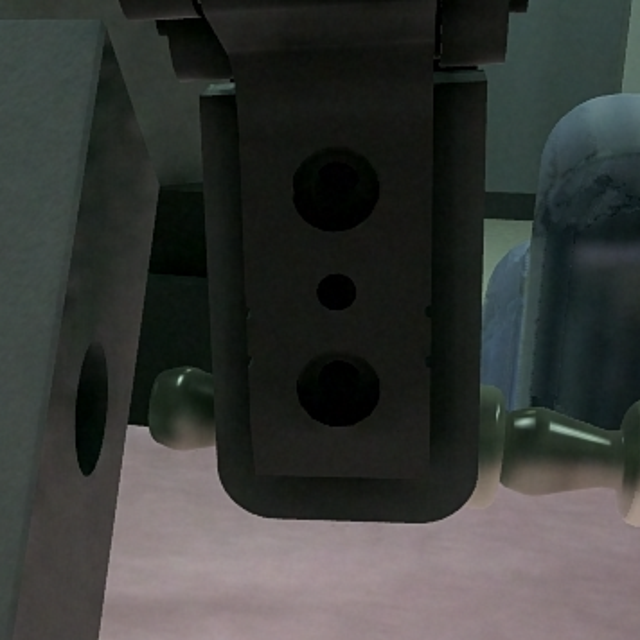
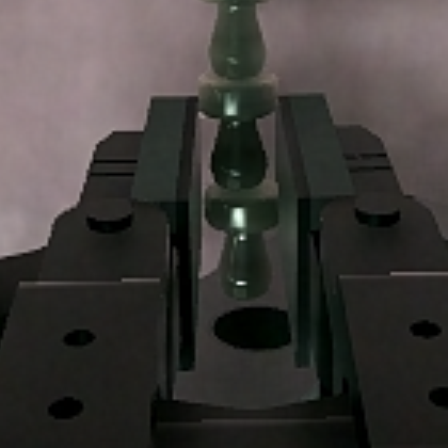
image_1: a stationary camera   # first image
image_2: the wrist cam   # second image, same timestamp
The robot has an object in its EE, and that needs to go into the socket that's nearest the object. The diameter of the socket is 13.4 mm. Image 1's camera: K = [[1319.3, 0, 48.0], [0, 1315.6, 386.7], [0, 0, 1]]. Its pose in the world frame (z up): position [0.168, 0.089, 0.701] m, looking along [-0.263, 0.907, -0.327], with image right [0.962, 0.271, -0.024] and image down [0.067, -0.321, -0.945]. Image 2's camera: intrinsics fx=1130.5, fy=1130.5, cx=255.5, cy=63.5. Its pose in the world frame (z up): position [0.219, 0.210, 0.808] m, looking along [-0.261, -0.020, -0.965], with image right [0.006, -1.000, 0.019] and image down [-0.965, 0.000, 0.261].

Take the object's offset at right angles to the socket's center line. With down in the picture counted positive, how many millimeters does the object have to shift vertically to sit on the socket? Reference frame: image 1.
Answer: 0.6 mm

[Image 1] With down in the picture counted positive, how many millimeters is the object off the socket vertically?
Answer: -0.6 mm

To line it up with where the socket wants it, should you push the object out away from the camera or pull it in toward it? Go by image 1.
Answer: Pull in

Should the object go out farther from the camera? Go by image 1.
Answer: No

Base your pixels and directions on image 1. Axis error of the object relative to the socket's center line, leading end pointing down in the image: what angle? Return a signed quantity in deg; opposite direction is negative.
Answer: -2

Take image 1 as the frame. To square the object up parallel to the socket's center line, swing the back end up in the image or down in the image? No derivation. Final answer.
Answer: up

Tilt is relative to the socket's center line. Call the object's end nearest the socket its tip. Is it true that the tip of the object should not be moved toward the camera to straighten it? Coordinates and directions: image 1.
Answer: Yes

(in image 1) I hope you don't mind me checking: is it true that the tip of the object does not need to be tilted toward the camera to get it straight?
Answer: Yes
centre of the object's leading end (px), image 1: [152, 405]
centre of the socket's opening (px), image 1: [92, 408]
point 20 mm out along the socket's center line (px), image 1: [299, 423]
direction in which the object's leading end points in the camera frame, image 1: [-0.97, -0.10, 0.24]
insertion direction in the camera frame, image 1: [-0.96, -0.07, 0.26]
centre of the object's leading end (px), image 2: [245, 292]
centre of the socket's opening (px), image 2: [258, 327]
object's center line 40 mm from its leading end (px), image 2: [241, 23]
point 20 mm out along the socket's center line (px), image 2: [259, 200]
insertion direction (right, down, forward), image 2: [-0.01, 0.97, 0.26]
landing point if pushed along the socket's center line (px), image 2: [245, 327]
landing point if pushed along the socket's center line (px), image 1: [96, 401]
